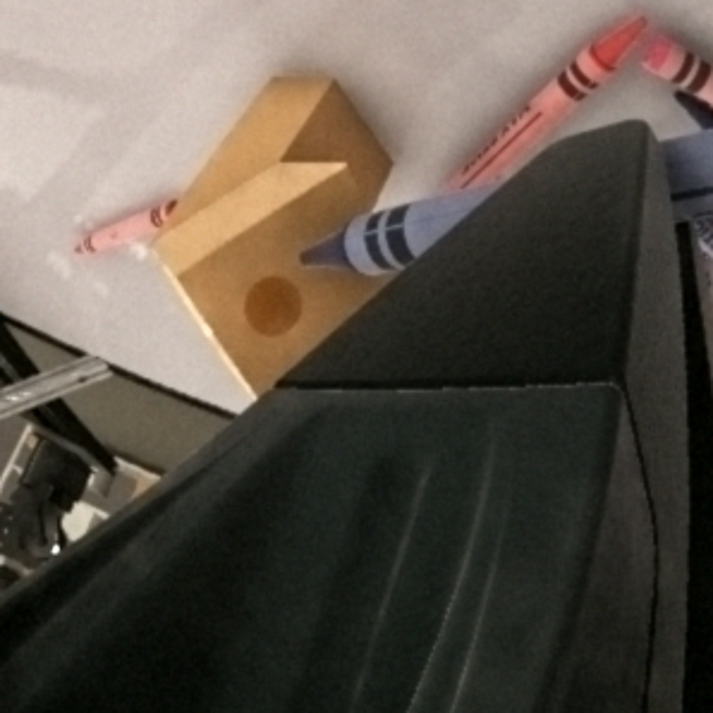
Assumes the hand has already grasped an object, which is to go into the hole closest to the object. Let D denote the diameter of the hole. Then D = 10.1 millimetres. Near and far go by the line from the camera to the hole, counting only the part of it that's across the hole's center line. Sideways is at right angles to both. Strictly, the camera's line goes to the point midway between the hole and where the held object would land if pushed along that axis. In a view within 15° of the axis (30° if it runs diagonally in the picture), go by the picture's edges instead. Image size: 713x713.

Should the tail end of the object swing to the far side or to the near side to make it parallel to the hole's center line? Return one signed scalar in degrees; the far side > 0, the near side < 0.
-8
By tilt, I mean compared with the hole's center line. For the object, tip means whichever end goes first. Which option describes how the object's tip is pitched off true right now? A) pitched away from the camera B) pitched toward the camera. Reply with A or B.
B
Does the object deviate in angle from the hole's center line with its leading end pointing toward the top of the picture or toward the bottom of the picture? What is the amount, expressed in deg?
Down, 22°
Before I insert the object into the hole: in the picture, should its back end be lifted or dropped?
Dropped
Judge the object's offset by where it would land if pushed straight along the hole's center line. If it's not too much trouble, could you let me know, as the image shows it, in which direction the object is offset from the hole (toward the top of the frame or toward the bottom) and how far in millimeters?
Toward the top of the frame, 9.0 mm
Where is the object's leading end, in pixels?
(304, 258)
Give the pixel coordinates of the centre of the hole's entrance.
(273, 306)
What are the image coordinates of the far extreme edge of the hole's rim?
(298, 320)
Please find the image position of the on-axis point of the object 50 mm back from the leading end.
(605, 194)
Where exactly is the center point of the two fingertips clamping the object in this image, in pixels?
(610, 181)
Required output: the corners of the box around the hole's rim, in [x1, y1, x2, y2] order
[244, 276, 302, 336]
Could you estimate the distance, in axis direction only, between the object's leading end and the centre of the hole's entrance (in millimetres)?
7.2 mm
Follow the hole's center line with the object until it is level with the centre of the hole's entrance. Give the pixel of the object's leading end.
(289, 252)
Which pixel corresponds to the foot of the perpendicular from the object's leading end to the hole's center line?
(287, 316)
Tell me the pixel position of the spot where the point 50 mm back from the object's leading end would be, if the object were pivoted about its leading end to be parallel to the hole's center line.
(508, 340)
